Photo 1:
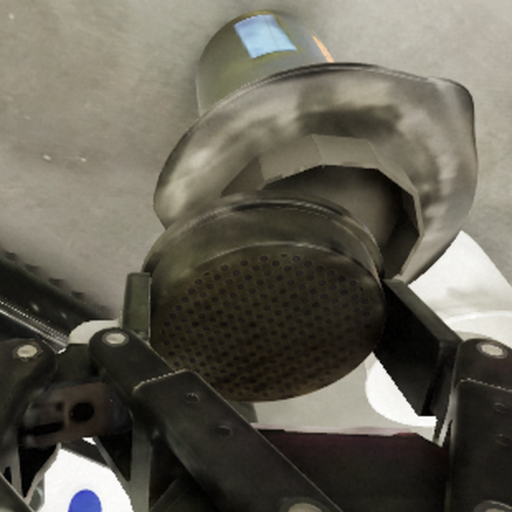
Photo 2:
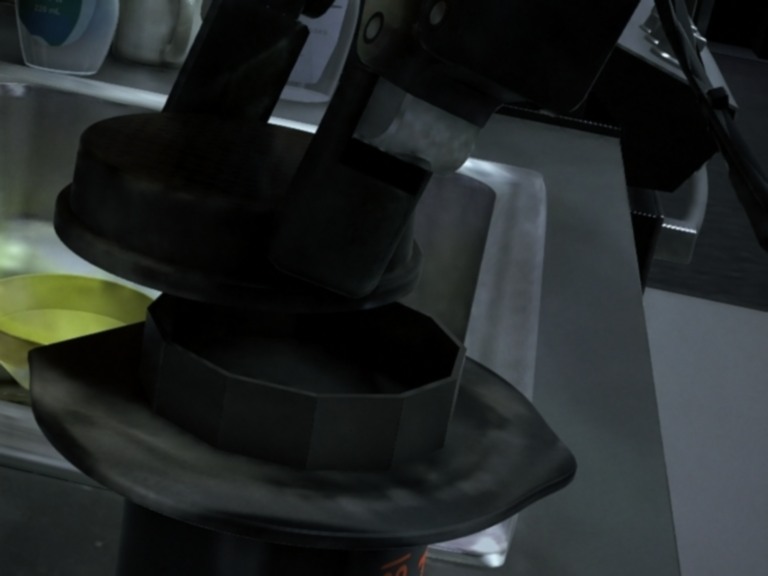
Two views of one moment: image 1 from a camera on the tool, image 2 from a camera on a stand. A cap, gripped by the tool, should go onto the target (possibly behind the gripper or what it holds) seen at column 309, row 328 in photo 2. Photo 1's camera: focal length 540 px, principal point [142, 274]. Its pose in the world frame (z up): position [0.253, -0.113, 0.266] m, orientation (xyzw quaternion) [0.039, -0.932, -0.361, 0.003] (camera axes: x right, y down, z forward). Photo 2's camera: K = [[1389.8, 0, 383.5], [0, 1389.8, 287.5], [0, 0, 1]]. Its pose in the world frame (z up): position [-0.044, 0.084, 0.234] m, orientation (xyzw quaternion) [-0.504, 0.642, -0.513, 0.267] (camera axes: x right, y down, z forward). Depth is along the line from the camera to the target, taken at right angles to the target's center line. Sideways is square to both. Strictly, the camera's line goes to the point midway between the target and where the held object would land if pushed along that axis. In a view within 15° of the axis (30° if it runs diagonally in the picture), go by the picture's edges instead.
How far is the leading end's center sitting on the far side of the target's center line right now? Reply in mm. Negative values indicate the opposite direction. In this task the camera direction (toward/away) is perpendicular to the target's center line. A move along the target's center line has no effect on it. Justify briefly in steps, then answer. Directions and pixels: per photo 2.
Photo 2: leading end at [240, 245], target at [309, 328]
Photo 1: leading end at [256, 290], target at [318, 247]
Let g be the gap along the axis, d the offset away from photo 2's camera, and s the offset to the right in photo 2
s ≈ -16.2 mm
In photo 2 it looks 14.4 mm out along the axis: 0.93 g + 0.37 d + 0.01 s = 14.4
In photo 1 it looks 6.7 mm out along the axis: 0.67 g - 0.57 d - 0.48 s = 6.7
Solving: g = 10.2 mm, d = 13.8 mm
=> 13.8

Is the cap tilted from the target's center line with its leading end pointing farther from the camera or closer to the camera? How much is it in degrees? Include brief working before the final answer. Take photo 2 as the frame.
If it were straight, the cap would be seen about 71° from end-on
It's seen about 71° from end-on
Its back end leans 71 - 71 = 0°
=> 0 degrees

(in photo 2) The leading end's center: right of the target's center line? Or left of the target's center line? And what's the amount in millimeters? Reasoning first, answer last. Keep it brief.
Leading end at [240, 245], target at [309, 328]
Gap along the axis ≈ 10.2 mm
Pushed straight on, it lands at [233, 291]
Its miss has a component of 80.8 px left
Scale that way ≈ 5.0 px/mm
Offset = 80.8 / 5.0 = 16.2 mm
=> Left, 16.2 mm

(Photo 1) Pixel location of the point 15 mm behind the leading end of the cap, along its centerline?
[263, 325]

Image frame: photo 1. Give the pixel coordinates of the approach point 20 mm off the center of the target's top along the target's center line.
[333, 292]

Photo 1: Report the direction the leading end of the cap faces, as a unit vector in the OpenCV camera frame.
[0.02, -0.67, 0.74]

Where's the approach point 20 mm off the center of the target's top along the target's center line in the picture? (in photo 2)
[326, 232]

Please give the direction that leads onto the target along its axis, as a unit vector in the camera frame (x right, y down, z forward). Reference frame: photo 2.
[-0.17, 0.93, 0.33]

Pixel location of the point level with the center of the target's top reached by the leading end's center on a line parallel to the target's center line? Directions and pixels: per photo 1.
[252, 268]

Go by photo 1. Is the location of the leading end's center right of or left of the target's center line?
Left
